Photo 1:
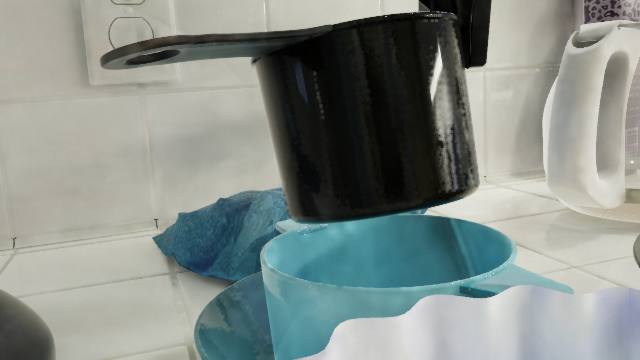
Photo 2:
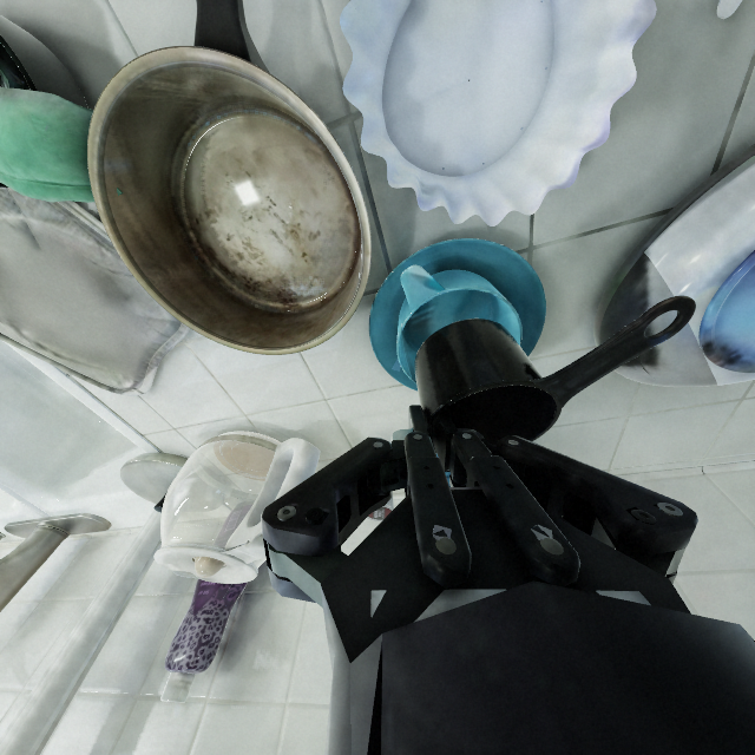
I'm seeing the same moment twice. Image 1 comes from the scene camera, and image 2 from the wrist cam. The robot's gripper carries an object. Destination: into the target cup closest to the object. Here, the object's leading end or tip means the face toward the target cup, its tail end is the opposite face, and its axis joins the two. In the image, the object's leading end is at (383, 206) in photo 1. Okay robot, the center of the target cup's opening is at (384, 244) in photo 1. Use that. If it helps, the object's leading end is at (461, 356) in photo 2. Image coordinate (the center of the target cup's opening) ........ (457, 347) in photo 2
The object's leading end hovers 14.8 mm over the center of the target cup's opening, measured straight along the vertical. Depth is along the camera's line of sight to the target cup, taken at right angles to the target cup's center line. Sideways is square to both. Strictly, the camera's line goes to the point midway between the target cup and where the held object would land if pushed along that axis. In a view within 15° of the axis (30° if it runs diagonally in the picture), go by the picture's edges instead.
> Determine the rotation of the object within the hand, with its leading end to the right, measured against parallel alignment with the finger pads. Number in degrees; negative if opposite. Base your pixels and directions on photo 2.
-3

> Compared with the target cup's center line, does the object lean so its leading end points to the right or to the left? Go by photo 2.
left

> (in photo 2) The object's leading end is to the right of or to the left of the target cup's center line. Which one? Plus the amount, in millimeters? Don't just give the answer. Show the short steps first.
Leading end at (461, 356), target cup at (457, 347)
Gap along the axis ≈ 14.8 mm
Pushed straight in, it lands at (457, 346)
Its miss has a component of 0.5 px to the right
Scale that way ≈ 1.36 px/mm
Offset = 0.5 / 1.36 = 0.4 mm
So: 0.4 mm right

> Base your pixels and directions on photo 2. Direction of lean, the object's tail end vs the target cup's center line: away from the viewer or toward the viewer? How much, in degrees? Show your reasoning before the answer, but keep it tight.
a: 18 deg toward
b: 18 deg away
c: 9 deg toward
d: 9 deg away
If it were straight, the object would be seen about 37° from end-on
It's seen about 46° from end-on
Its tail end leans 46 - 37 = 9° away from the viewer, so its leading end points toward the viewer
So: d

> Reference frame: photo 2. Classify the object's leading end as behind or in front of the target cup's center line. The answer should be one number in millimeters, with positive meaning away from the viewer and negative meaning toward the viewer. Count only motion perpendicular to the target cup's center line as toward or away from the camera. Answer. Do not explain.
-1.2

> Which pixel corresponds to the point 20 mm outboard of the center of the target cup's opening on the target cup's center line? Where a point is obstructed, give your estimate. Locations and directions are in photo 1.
(382, 192)

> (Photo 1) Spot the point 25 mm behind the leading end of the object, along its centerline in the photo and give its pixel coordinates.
(372, 139)

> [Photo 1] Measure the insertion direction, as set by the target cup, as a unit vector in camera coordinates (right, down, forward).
[0.06, 0.98, 0.17]

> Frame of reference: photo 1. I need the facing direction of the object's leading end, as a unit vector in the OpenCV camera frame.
[0.18, 0.98, 0.04]

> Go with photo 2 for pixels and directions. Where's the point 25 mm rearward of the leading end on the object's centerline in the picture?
(471, 382)

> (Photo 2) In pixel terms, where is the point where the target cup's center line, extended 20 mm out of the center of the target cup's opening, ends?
(462, 362)

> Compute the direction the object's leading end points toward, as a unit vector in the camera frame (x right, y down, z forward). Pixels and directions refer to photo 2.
[-0.07, -0.72, 0.69]

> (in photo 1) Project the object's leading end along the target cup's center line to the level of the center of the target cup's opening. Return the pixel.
(385, 245)

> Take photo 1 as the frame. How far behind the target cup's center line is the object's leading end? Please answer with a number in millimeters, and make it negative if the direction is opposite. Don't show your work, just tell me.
-1.2
